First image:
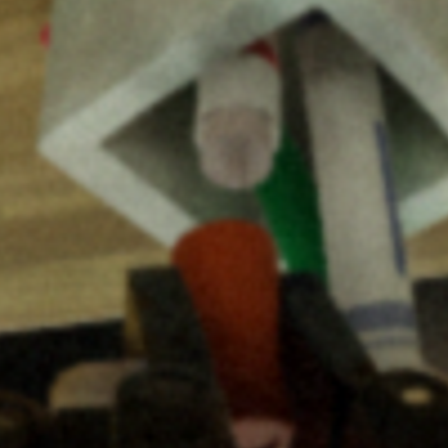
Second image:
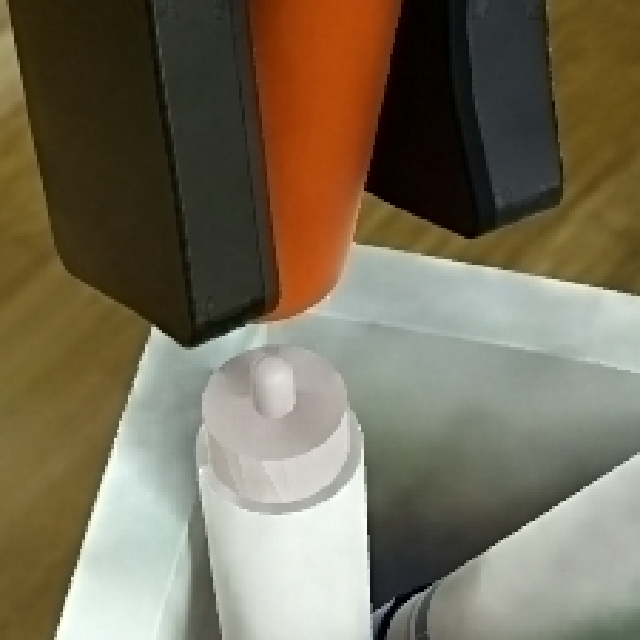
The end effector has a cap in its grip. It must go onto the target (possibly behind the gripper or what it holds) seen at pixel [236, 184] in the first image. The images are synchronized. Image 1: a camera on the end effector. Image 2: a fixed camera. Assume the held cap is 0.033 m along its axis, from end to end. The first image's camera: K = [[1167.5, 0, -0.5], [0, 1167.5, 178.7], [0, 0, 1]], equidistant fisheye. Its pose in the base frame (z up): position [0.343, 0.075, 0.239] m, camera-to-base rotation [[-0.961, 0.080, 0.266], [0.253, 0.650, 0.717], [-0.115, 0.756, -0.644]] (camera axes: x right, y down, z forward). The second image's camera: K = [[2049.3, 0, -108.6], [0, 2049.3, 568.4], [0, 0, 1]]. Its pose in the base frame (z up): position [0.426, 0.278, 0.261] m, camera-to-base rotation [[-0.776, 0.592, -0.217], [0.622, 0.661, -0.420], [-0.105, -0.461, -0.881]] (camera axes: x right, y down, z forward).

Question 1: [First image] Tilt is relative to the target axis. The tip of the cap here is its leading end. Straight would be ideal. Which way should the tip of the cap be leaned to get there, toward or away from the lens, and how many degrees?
Toward the lens, 1.6°
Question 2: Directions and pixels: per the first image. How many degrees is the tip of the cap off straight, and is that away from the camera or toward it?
1.6°, away from the camera
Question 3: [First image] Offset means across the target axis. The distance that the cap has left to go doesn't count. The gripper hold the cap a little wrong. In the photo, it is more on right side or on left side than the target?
Left side
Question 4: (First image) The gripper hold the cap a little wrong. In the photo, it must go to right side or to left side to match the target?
Right side
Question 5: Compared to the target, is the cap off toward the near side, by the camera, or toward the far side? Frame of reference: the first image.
Toward the near side, 2 mm.
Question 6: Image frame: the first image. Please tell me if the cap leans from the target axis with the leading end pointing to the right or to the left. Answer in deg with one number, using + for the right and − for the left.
-6.1
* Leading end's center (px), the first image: (222, 253)
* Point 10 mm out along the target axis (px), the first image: (237, 233)
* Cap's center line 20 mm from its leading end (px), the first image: (237, 364)
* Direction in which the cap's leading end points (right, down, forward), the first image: [0.02, -0.73, 0.68]
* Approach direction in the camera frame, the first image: [0.12, -0.76, 0.64]
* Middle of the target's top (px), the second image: (273, 364)
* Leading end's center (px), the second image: (240, 243)
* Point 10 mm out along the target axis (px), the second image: (280, 293)
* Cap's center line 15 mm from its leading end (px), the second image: (265, 98)
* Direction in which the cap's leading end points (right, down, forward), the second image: [0.03, 0.53, 0.85]
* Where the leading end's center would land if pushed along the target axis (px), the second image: (232, 358)
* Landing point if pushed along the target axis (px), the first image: (222, 174)
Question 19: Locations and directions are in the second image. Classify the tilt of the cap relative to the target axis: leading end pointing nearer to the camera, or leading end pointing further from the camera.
Nearer
